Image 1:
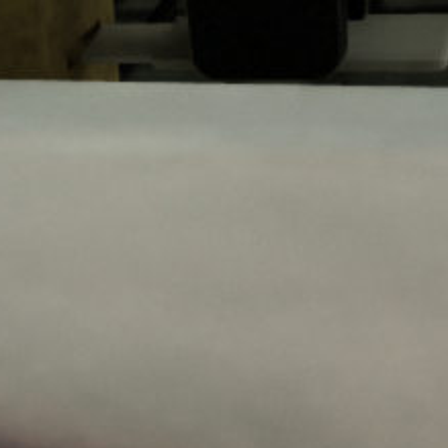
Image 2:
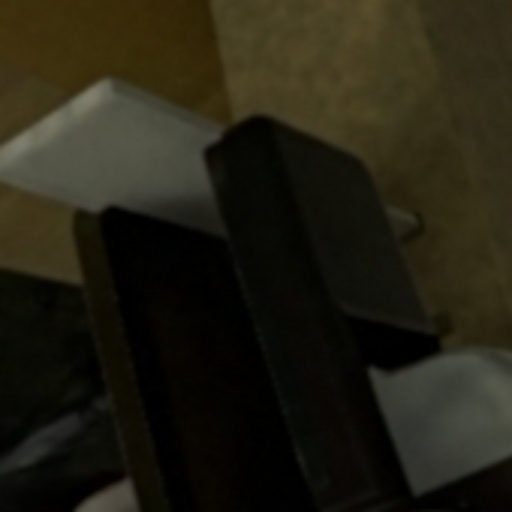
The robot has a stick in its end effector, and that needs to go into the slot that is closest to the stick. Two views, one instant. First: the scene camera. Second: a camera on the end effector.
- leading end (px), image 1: [92, 43]
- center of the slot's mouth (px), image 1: [84, 44]
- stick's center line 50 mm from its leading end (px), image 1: [412, 43]
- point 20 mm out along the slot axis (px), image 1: [204, 44]
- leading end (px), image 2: [377, 243]
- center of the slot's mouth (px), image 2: [366, 246]
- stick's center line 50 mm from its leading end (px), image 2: [93, 143]
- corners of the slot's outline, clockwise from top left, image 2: [307, 256], [420, 210], [427, 235], [313, 281]
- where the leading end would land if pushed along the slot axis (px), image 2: [386, 246]
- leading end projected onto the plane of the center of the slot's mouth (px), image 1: [78, 43]

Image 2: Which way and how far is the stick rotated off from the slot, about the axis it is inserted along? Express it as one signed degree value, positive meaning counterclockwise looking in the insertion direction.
+6.6°

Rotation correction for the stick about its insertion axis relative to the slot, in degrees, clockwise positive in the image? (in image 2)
+6.6

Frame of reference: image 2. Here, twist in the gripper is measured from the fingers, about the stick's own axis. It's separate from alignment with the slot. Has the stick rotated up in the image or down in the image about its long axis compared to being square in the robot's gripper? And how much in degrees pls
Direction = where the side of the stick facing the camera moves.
up, 1.2°

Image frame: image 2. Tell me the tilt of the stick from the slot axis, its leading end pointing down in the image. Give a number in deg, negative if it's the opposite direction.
-0.1

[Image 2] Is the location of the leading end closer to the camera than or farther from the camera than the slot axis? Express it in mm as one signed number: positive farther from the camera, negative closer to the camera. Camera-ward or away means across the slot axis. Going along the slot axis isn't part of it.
-2.8

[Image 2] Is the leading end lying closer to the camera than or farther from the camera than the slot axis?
closer
